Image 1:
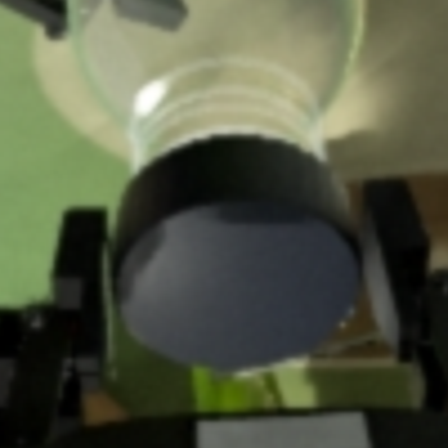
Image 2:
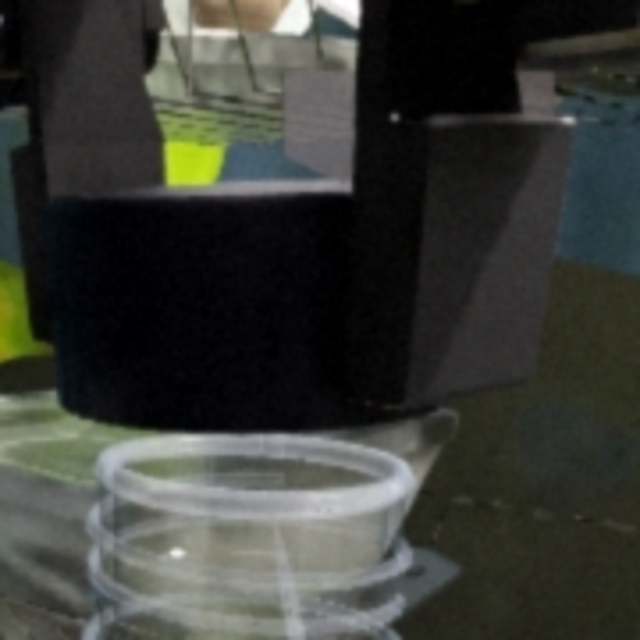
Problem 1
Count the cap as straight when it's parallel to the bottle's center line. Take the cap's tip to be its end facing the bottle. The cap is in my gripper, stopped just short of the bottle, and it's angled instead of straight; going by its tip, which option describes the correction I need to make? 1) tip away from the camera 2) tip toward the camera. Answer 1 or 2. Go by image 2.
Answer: 2

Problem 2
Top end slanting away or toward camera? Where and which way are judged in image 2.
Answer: toward

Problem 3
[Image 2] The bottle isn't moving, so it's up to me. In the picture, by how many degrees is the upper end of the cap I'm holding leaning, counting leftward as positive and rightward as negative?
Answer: 3°

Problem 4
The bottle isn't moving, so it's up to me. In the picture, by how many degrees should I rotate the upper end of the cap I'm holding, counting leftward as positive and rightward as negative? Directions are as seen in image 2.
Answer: -3°

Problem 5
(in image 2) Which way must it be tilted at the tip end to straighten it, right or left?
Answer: left
